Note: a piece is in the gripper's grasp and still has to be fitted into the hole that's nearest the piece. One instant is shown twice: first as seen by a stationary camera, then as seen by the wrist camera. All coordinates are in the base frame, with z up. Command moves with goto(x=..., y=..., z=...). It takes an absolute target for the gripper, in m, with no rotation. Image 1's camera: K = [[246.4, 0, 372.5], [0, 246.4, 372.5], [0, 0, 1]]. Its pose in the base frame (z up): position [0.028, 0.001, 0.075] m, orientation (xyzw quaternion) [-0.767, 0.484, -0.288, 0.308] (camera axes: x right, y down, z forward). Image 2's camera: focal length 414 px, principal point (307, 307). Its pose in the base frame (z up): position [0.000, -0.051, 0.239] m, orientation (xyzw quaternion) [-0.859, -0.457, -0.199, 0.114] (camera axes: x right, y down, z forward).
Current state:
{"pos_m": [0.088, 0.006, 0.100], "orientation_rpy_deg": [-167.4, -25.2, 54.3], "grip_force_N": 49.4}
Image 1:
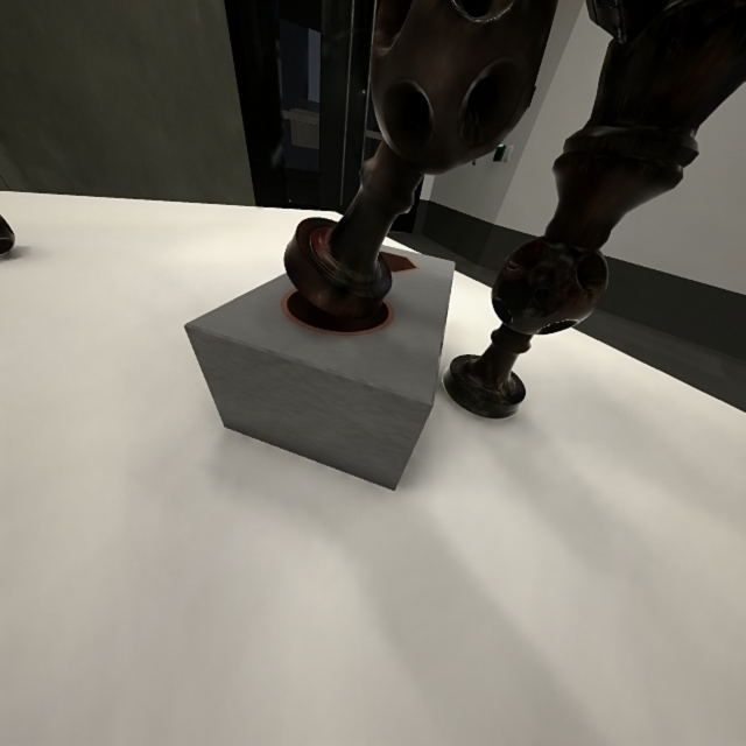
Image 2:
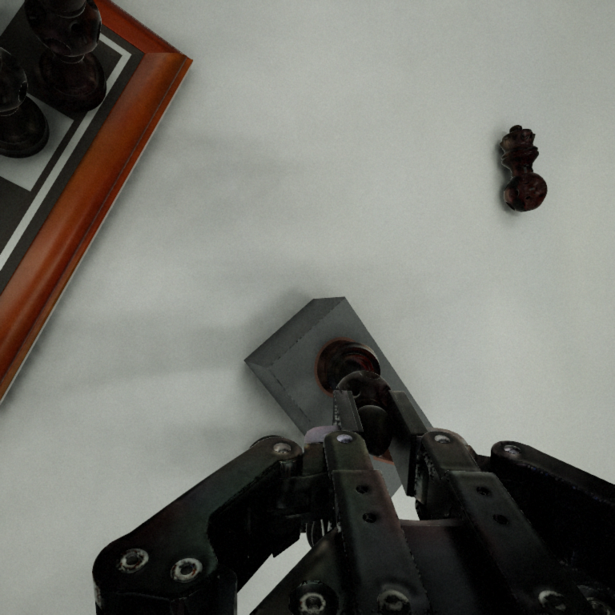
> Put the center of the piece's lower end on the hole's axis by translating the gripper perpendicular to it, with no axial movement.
goto(x=0.087, y=0.004, z=0.100)
